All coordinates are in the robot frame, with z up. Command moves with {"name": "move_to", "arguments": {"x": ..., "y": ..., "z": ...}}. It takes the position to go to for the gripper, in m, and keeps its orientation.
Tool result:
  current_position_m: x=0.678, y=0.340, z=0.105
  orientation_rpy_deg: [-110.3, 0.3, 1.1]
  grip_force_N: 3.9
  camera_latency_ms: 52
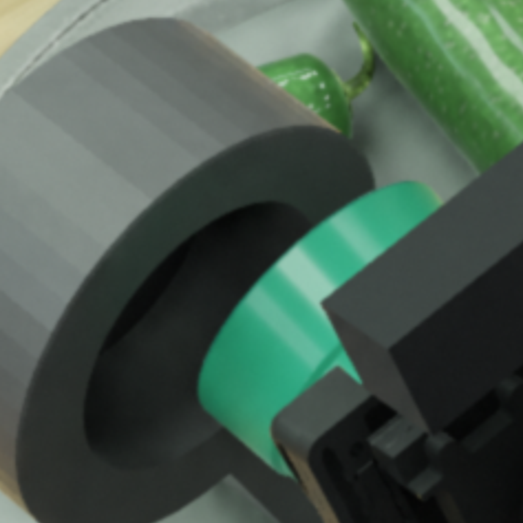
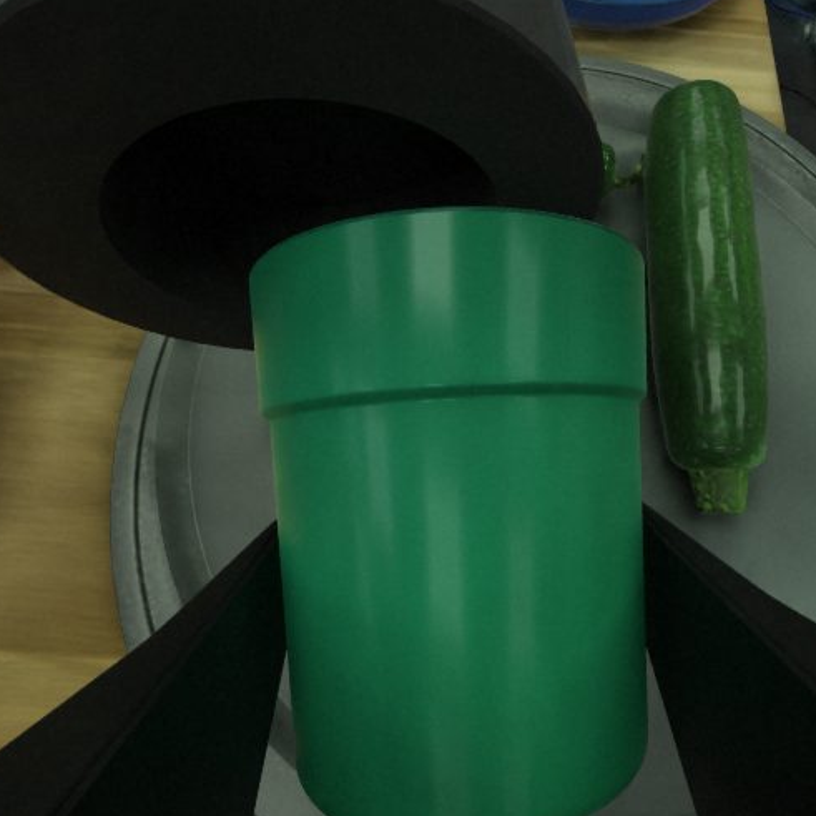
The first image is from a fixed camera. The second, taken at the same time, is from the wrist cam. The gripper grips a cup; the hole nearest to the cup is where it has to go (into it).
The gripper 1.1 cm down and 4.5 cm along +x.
{"name": "move_to", "arguments": {"x": 0.723, "y": 0.340, "z": 0.094}}
